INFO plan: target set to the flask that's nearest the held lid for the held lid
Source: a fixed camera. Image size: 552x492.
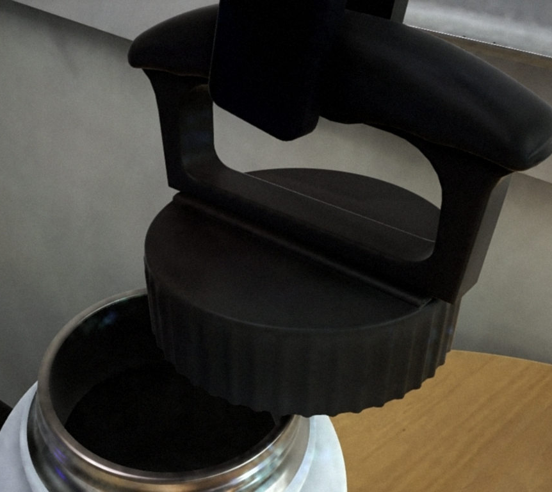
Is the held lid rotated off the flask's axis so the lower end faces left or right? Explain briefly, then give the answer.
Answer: Lower end at [300, 309]
30 mm back along its center line: [305, 192]
If it were straight, that would be at [319, 200]
The difference has a component of 14.1 px left
At about 4.87 px/mm, that's 14.1 / 4.87 = 2.9 mm
Its top leans asin(2.9 / 30) = 6° that way, so its lower end points right
Answer: Right
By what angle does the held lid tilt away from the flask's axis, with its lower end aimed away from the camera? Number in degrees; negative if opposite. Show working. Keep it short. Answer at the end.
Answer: Lower end at [300, 309]
30 mm back along its center line: [305, 192]
If it were straight, that would be at [319, 200]
The difference has a component of 7.5 px away from the camera
At about 2.61 px/mm, that's 7.5 / 2.61 = 2.9 mm
Its top leans asin(2.9 / 30) = 6° that way, so its lower end points toward the camera
Answer: -6
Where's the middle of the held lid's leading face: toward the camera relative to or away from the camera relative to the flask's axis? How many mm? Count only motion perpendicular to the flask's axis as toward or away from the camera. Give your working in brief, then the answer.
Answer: Lower end at [300, 309], flask at [172, 367]
Gap along the axis ≈ 9.0 mm
Pushed straight on, it lands at [295, 337]
Its miss has a component of 42.1 px away from the camera
Scale that way ≈ 3.16 px/mm
Offset = 42.1 / 3.16 = 13.3 mm
Answer: Away, 13.3 mm
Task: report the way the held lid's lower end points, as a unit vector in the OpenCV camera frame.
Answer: [0.01, 0.86, 0.52]
